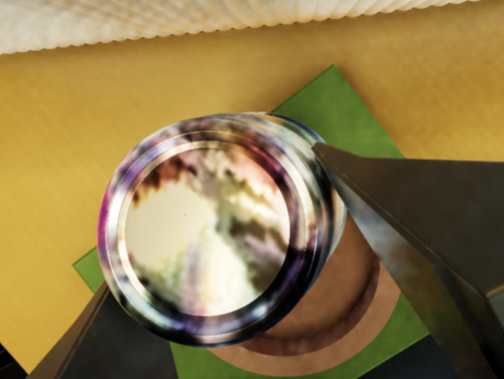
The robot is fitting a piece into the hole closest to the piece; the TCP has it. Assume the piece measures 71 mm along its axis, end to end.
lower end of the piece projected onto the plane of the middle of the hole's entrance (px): (253, 199)
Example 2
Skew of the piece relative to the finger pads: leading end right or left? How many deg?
right, 2°
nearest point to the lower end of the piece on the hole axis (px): (280, 276)
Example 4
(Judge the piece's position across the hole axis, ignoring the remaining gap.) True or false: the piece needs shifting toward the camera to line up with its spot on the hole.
False
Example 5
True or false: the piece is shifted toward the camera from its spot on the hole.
True
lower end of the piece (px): (251, 204)
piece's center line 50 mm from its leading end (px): (220, 218)
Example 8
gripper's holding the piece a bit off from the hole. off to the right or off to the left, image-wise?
to the left
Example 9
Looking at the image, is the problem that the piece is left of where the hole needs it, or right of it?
It's left of it.
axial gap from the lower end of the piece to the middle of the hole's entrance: 9 mm
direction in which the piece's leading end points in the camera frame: [0.21, 0.02, 0.98]
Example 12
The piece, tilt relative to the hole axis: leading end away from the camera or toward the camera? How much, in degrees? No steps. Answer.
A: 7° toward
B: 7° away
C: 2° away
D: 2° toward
B
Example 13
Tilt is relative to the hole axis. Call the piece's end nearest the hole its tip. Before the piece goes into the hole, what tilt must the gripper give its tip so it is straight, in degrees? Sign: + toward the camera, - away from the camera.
+7°
